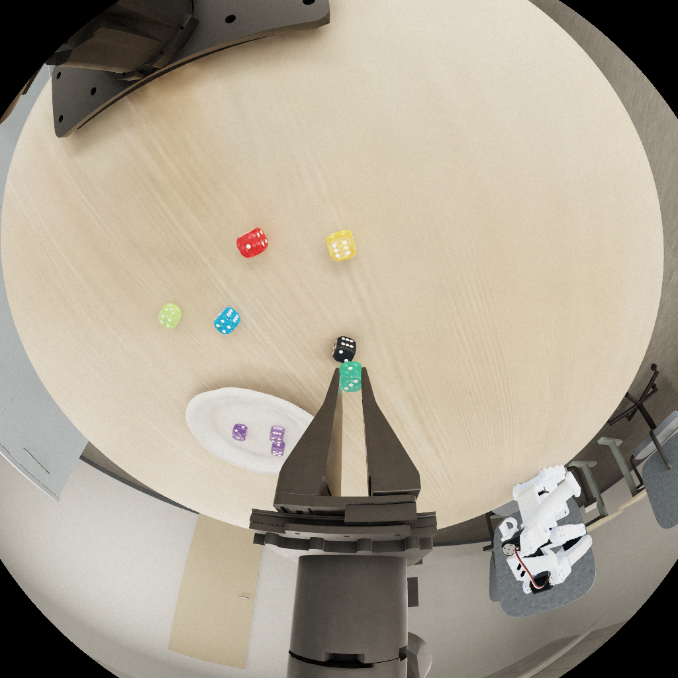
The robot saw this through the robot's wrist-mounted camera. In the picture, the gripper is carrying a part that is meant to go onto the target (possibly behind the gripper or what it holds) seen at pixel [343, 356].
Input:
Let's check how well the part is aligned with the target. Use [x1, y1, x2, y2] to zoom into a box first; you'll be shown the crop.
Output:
[300, 310, 400, 410]
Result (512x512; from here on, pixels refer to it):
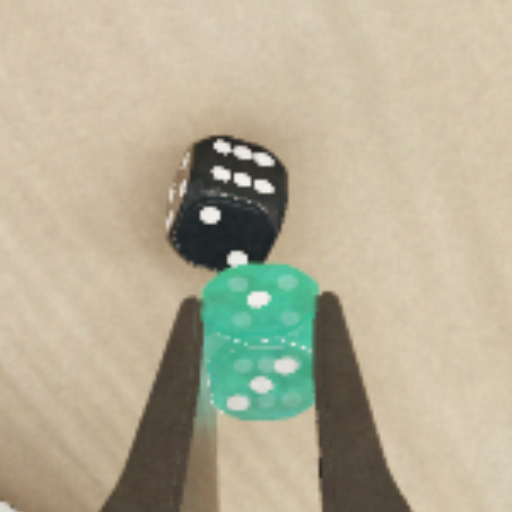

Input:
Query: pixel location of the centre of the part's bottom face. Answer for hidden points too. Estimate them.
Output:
[264, 301]

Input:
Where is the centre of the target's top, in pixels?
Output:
[224, 237]

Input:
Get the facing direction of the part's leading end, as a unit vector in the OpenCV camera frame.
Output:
[0.06, -0.60, 0.79]

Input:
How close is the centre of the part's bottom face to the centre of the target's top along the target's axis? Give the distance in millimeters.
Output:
17.2 mm

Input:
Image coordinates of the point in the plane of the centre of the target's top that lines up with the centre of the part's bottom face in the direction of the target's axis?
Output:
[265, 212]

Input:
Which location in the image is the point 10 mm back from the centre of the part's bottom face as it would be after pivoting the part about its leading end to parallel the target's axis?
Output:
[263, 359]

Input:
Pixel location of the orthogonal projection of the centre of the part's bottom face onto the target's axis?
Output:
[220, 326]

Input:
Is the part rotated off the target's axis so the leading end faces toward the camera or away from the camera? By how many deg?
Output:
Toward, 1 deg

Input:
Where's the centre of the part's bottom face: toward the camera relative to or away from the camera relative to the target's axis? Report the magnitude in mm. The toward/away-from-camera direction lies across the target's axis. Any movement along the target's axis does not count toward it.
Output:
Toward, 4.5 mm

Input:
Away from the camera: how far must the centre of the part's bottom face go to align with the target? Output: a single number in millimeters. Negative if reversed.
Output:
4.5

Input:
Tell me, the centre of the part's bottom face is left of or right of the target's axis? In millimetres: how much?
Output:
Right, 5.3 mm

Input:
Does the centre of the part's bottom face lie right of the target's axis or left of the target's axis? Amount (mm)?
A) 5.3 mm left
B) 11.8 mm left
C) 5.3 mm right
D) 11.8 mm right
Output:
C
